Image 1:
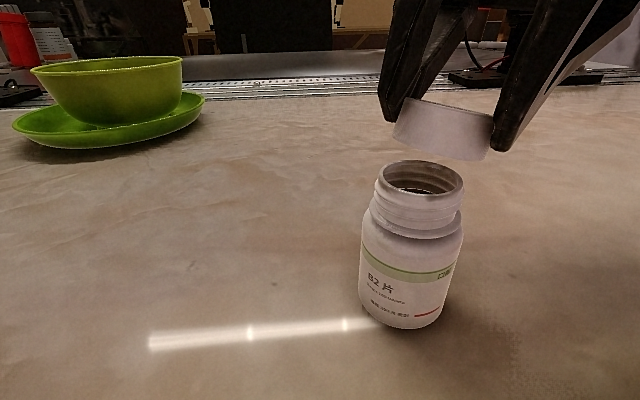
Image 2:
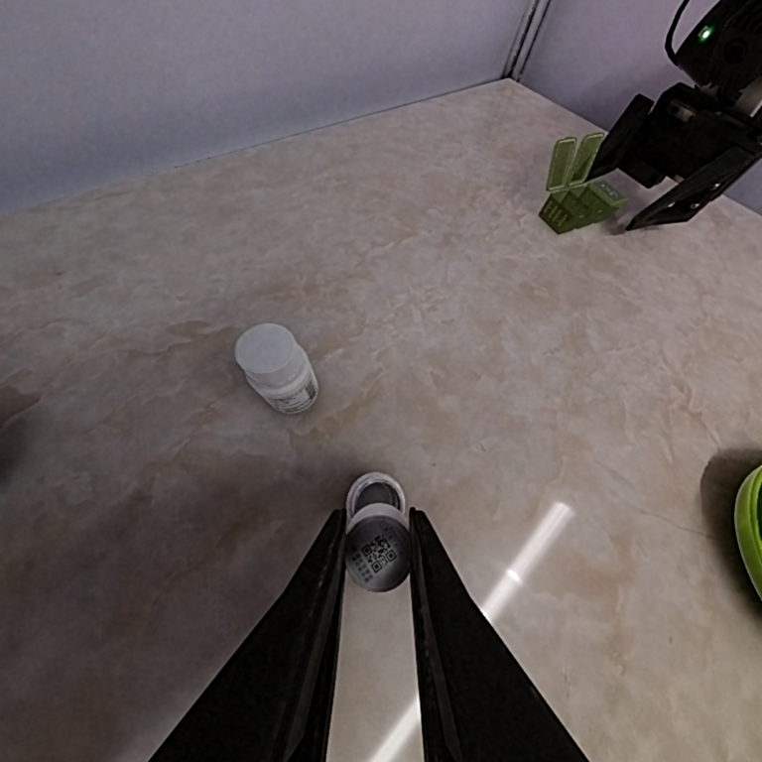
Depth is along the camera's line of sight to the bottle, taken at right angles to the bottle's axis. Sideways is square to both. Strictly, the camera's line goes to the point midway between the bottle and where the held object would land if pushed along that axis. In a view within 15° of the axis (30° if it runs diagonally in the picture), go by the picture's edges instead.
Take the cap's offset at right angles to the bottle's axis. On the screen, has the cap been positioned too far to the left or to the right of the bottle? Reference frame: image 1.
It has been positioned too far to the right.
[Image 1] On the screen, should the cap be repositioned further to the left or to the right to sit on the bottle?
It should be repositioned further to the left.
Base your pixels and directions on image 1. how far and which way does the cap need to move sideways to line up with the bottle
2.8 mm left
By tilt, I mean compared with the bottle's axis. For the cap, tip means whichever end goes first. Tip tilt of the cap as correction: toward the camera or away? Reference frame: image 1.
As correction, the tip should be tilted 12° away from the camera.
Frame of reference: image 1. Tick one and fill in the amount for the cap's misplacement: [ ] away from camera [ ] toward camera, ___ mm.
Away from camera, 10.7 mm
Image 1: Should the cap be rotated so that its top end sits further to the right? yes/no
no
